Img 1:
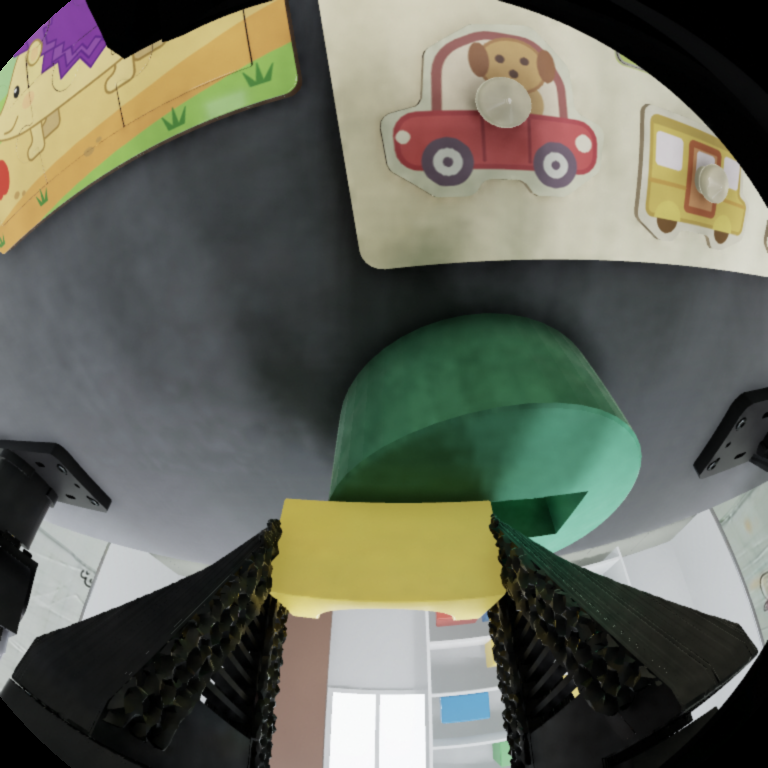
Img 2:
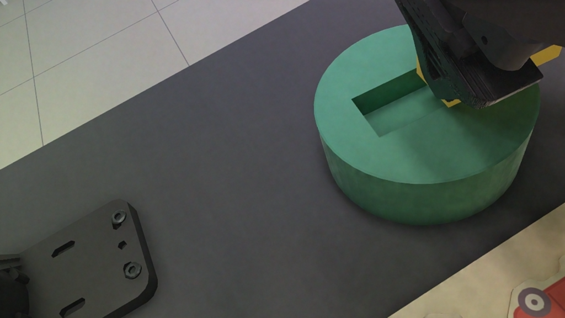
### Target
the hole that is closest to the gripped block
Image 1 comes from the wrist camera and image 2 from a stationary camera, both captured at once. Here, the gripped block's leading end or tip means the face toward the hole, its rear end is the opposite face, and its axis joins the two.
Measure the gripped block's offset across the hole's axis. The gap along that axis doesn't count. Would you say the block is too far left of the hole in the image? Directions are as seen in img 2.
No

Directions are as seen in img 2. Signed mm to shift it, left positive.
29.4 mm

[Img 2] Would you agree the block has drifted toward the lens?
No
